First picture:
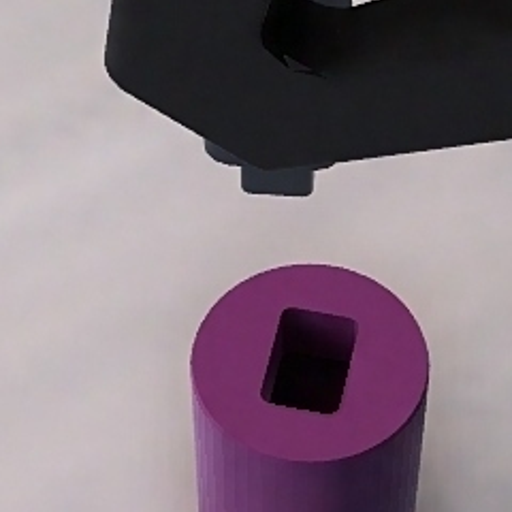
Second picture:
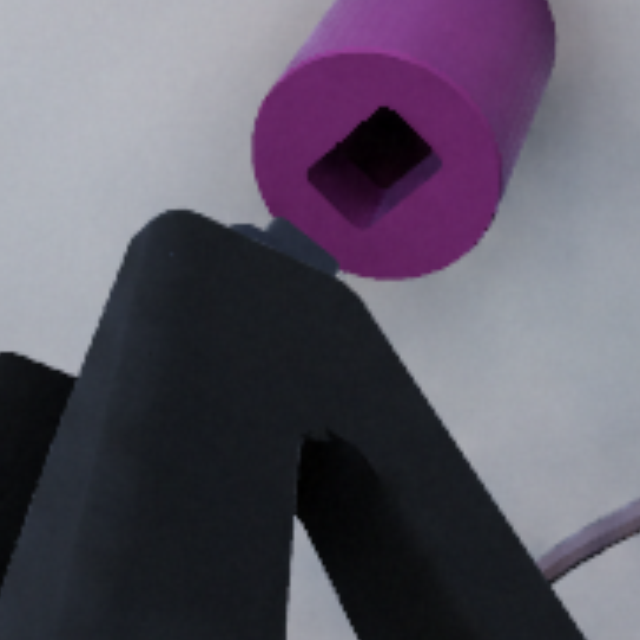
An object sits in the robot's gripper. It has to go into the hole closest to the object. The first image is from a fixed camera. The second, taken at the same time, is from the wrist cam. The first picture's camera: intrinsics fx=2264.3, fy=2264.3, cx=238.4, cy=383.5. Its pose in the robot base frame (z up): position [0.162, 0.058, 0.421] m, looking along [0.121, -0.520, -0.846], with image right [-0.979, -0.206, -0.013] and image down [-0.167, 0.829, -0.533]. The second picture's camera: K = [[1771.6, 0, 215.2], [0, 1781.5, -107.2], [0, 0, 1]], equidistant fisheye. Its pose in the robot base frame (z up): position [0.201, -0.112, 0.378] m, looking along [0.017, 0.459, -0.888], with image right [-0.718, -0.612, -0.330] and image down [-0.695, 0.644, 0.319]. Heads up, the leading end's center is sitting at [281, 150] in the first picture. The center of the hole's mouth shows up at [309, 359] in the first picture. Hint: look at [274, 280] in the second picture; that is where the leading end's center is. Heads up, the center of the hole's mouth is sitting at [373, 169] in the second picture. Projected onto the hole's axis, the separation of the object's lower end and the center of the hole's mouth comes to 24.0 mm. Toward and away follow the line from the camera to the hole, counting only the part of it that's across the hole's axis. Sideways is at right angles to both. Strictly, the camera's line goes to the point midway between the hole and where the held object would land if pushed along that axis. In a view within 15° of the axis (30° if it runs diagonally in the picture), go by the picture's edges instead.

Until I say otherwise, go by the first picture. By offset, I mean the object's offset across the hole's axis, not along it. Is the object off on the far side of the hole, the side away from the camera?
Yes
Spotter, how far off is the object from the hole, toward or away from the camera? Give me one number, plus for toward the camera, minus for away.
-3 mm
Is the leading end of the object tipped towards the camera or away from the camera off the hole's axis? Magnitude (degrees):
Towards, 1°
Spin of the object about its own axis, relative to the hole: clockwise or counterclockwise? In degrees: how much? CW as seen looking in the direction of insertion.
Counterclockwise, 7°
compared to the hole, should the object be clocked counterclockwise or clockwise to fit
clockwise
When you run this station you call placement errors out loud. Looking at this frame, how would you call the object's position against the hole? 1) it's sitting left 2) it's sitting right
1
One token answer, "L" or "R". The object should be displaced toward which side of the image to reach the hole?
R
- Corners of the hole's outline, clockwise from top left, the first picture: [283, 305], [360, 319], [337, 416], [257, 401]
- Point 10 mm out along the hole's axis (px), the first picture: [311, 292]
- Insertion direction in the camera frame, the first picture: [0.01, 0.53, 0.85]
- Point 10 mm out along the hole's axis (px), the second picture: [338, 232]
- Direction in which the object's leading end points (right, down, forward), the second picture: [0.33, -0.30, 0.89]
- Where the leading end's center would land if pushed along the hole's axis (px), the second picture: [368, 120]
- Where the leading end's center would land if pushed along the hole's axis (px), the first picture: [280, 326]
